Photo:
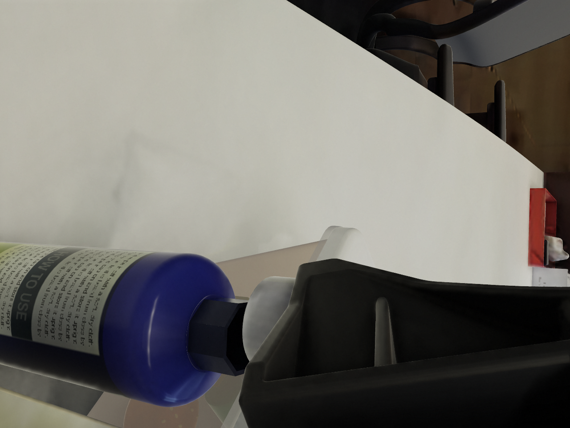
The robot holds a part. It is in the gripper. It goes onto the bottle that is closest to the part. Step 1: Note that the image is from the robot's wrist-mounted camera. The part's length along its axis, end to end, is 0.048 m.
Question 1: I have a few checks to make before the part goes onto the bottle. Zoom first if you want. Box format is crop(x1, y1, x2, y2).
crop(160, 230, 350, 420)
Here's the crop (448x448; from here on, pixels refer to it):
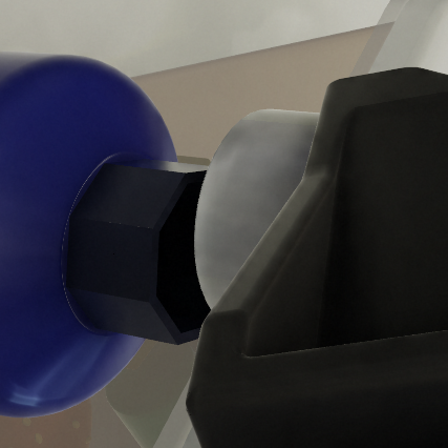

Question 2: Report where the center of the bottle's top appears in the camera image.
(202,255)

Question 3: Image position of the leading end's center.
(256,217)

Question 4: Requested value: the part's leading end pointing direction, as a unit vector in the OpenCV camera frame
[-0.85, -0.02, 0.52]

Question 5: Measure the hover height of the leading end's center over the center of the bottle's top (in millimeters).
5.4 mm

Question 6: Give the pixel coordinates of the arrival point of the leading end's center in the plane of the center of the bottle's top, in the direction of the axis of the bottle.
(222,213)

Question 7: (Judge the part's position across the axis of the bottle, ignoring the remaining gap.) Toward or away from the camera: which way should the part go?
Toward the camera

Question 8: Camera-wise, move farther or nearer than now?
Nearer

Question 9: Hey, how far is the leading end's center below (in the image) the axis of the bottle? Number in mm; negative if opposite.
-5.8
